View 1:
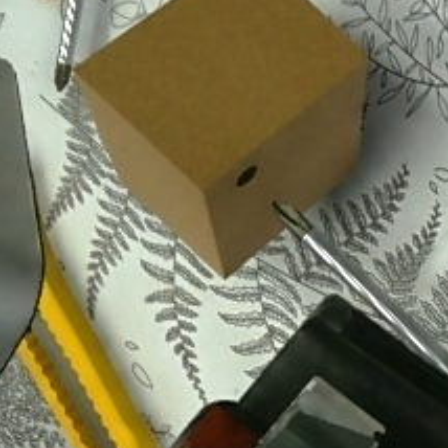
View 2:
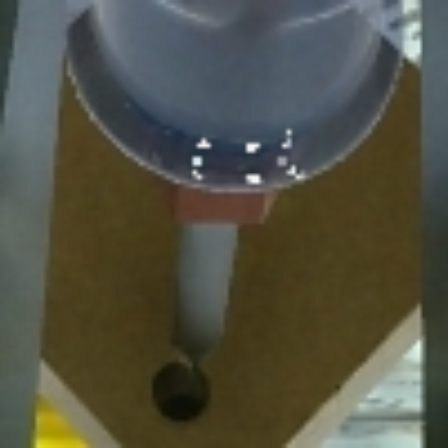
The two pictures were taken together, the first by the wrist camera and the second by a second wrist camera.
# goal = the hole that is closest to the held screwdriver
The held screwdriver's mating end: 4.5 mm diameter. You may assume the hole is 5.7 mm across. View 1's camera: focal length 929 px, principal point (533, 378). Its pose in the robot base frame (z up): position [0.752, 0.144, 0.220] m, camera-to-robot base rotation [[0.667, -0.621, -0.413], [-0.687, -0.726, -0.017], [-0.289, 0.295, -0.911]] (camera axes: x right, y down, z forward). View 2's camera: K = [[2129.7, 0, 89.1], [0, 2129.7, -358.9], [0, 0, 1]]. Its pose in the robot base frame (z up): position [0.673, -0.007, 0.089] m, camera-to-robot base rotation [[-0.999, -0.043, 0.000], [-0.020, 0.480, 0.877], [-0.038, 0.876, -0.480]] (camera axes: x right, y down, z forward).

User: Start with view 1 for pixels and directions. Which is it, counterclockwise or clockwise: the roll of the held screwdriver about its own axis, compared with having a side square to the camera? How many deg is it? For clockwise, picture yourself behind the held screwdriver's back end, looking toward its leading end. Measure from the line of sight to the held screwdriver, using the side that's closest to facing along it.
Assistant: Unclear from this view: probably between 41.0 degrees clockwise and 4.0 degrees counterclockwise. A closer look or another angle would help.
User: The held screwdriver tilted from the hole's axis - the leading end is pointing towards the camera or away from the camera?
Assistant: Towards
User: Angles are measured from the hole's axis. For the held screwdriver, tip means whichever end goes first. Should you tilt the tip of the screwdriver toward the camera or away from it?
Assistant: away
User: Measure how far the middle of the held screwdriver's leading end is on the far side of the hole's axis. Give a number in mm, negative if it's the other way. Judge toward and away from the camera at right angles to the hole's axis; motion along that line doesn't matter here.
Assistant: 2.5
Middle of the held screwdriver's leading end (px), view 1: (273, 202)
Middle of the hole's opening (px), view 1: (246, 176)
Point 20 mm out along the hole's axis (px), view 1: (318, 243)
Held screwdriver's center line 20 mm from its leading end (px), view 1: (345, 269)
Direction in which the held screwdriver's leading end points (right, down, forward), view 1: [-0.73, -0.68, -0.06]
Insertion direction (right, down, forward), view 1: [-0.73, -0.68, 0.01]
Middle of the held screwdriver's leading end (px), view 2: (194, 356)
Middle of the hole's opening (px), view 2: (180, 390)
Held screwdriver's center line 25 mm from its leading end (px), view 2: (203, 282)
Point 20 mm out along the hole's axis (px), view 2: (178, 351)
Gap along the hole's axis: 6.6 mm
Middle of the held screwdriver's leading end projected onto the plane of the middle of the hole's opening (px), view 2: (194, 368)
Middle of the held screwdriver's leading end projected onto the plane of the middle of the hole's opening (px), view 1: (249, 180)
